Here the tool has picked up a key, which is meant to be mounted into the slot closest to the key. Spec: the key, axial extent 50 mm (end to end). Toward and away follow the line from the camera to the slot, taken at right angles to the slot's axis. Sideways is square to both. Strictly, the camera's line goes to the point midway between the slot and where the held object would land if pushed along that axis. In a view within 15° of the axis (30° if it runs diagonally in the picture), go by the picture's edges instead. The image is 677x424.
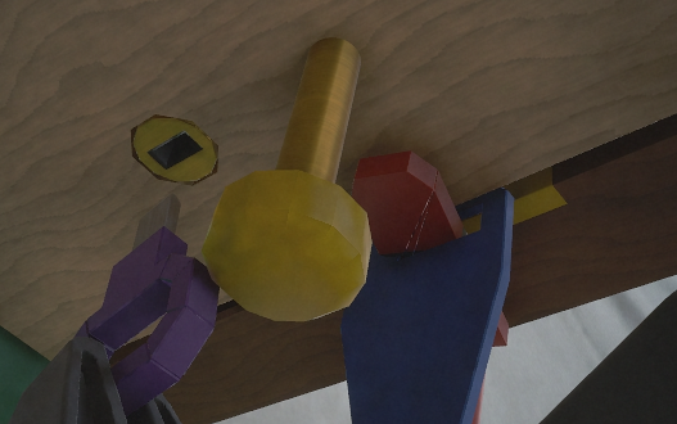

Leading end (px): [162, 204]
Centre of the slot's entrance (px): [174, 150]
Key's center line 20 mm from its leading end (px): [146, 272]
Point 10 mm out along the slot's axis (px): [160, 182]
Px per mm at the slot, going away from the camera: 3.2
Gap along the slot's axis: 21.2 mm
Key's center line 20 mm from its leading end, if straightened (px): [129, 284]
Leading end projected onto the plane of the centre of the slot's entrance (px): [191, 132]
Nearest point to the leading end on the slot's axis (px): [144, 222]
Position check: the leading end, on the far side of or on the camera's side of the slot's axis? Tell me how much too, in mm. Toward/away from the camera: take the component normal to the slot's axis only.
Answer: 6.9 mm to the camera's side
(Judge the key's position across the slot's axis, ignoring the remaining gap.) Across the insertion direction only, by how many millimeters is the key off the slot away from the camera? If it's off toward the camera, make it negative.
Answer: -6.9 mm
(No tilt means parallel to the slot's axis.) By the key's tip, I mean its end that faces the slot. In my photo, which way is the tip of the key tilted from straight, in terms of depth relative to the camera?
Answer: Away from the camera
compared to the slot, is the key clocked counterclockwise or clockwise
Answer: counterclockwise
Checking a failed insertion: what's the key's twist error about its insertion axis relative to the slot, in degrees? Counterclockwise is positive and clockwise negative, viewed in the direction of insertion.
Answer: 5.5°
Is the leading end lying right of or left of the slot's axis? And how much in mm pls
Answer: 1.9 mm right
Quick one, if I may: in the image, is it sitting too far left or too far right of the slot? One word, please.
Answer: right
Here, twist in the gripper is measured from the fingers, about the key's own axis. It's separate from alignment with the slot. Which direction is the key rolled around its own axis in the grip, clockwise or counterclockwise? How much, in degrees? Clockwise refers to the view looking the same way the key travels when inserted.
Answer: 1.3° clockwise
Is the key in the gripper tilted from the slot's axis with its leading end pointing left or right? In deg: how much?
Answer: 5.6° left
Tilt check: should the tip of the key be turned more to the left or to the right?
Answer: right
